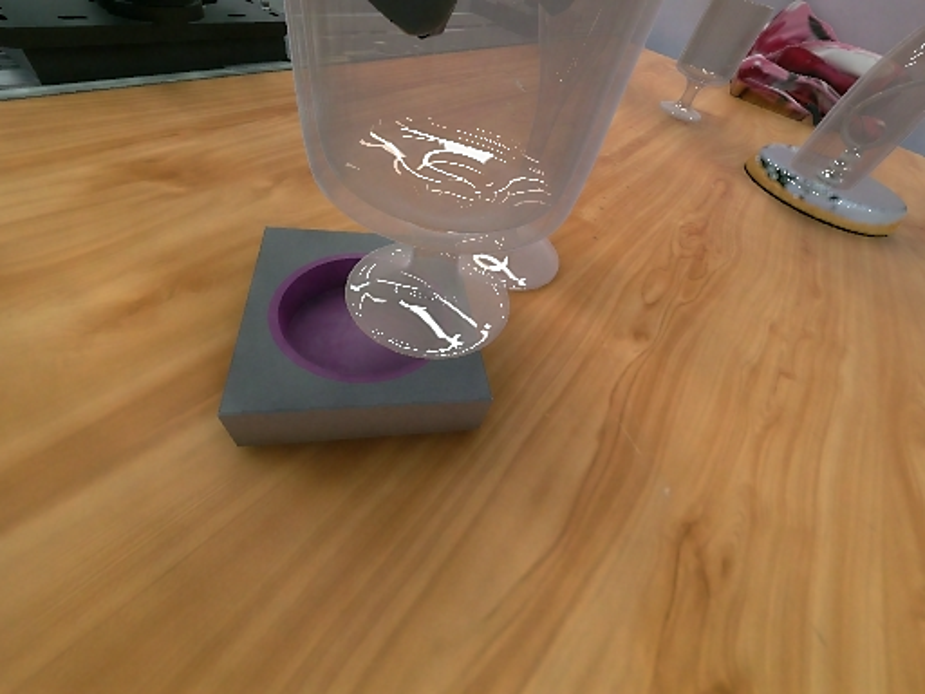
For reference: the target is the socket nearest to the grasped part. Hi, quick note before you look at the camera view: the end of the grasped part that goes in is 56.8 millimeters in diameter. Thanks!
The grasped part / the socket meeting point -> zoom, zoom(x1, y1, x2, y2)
zoom(70, 0, 640, 570)
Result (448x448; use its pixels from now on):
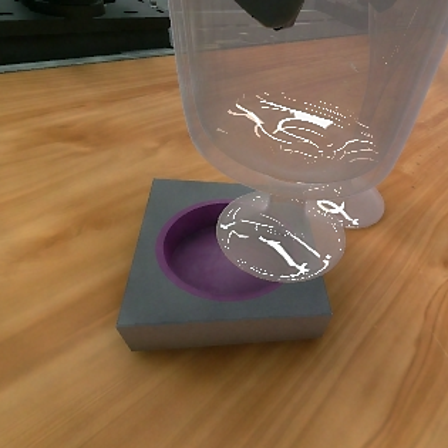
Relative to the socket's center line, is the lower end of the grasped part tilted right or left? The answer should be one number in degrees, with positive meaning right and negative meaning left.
1
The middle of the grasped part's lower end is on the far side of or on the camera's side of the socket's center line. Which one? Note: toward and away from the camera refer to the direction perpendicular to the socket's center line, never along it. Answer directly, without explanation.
Camera's side
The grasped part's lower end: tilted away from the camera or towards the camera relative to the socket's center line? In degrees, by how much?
1 deg towards
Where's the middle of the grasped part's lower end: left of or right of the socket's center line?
Right
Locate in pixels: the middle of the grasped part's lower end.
[282, 234]
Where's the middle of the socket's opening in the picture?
[232, 243]
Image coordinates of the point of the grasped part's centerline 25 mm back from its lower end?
[289, 187]
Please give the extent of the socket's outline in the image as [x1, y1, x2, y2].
[163, 202, 293, 295]
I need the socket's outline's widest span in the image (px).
130
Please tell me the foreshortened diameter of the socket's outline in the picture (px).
92
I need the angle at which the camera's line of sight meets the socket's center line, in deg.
44
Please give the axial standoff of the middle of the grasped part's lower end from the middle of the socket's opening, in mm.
15.1
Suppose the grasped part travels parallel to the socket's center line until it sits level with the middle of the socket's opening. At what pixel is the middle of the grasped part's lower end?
[279, 256]
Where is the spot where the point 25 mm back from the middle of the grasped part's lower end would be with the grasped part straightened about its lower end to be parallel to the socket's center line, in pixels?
[290, 187]
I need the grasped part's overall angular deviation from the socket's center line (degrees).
1
